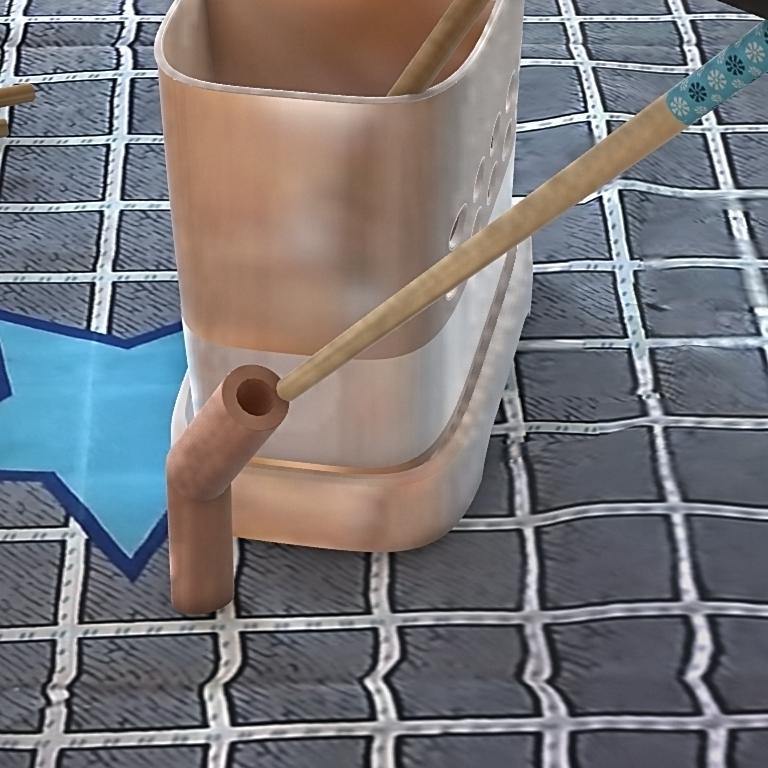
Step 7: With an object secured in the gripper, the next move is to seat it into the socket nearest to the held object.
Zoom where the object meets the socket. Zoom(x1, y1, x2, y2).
zoom(200, 310, 380, 490)
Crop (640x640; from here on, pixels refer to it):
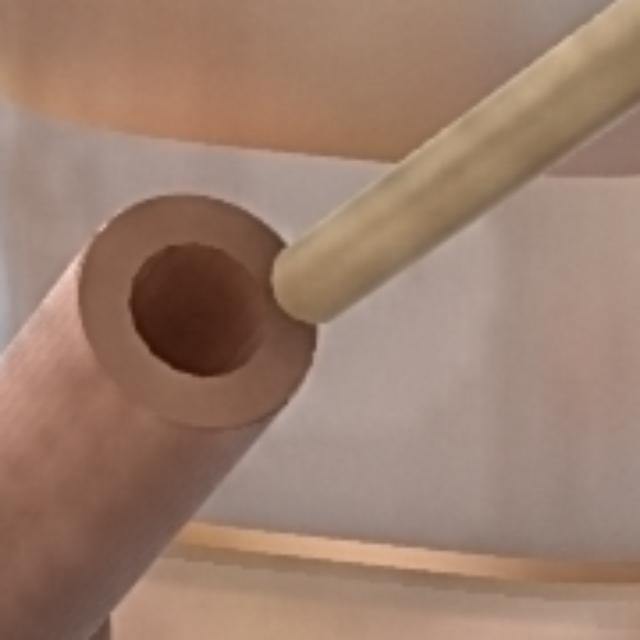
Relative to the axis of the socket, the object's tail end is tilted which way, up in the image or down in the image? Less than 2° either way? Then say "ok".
ok
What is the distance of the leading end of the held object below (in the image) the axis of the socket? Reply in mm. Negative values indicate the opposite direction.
-2.2
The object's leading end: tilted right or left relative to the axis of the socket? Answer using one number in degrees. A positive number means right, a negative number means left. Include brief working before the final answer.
Leading end at (302, 288)
30 mm back along its center line: (528, 126)
If it were straight, that would be at (450, 109)
The difference has a component of 82.0 px right
At about 14.92 px/mm, that's 82.0 / 14.92 = 5.5 mm
Its tail end leans asin(5.5 / 30) = 11° that way, so its leading end points left
Final answer: -11
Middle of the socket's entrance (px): (198, 309)
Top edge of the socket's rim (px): (200, 243)
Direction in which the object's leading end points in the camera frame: [-0.51, 0.35, 0.79]
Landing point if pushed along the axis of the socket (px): (298, 294)
